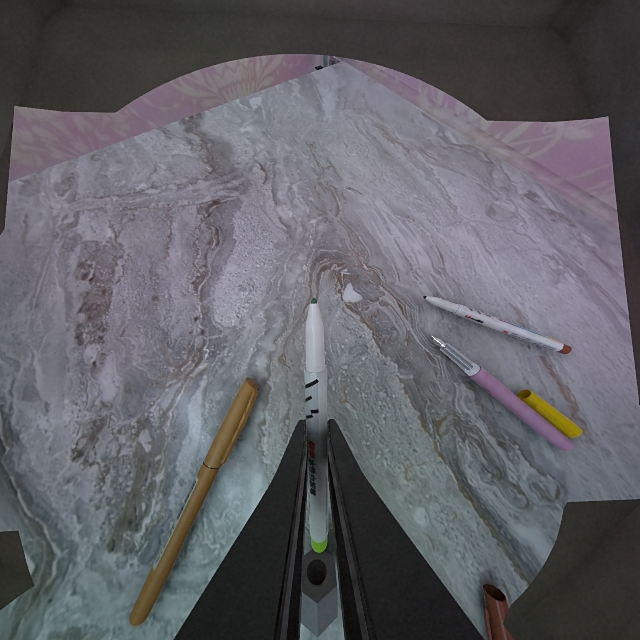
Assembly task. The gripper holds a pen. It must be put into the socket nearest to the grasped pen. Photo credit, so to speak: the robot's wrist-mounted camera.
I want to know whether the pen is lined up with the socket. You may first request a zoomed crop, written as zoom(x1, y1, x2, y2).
zoom(210, 430, 420, 640)
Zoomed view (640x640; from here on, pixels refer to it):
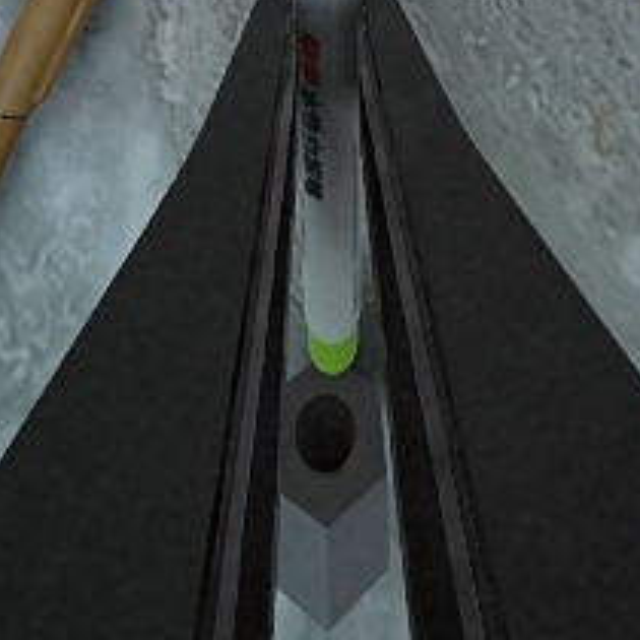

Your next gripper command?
Swing the pen's rear end 12° farther from the camera, pivoting on its leading end. Shift the pen 1.6 mm left and 2.7 mm farther from the camera. Then push it straight in.

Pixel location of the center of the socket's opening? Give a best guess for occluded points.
[325, 431]

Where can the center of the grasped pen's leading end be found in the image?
[333, 341]

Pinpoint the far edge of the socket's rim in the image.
[325, 393]

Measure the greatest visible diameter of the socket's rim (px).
80

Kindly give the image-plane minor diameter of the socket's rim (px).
61

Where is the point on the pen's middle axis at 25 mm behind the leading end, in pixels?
[330, 226]

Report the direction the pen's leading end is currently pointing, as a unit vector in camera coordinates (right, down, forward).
[0.02, 0.99, 0.17]

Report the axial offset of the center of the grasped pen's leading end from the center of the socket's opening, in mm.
18.3

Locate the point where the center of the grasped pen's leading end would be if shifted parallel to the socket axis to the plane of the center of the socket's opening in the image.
[334, 451]

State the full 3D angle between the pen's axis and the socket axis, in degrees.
12
